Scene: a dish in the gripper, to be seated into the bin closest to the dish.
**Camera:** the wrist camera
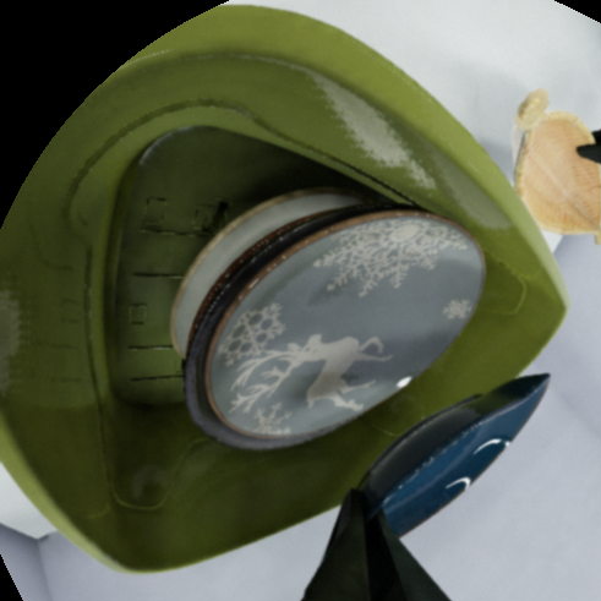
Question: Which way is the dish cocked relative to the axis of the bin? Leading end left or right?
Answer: left
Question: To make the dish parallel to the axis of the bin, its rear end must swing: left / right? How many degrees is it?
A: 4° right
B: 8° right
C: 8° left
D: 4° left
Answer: D
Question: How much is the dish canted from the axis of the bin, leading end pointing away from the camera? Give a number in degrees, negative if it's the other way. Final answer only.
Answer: 8
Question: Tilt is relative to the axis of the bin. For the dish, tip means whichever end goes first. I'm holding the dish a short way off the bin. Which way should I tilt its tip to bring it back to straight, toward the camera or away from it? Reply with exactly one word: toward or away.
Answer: toward
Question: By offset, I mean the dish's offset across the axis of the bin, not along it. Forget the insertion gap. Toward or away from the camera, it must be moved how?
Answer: Toward the camera
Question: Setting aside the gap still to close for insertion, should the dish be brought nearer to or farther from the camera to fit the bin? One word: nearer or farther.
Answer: nearer
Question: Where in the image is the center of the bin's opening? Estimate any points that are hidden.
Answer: [399, 430]
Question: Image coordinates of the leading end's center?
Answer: [416, 457]
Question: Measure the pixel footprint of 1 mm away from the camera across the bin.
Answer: 0.4
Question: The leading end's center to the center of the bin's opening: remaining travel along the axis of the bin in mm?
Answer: 18.1 mm
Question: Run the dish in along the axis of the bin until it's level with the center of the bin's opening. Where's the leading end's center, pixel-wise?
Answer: [401, 438]
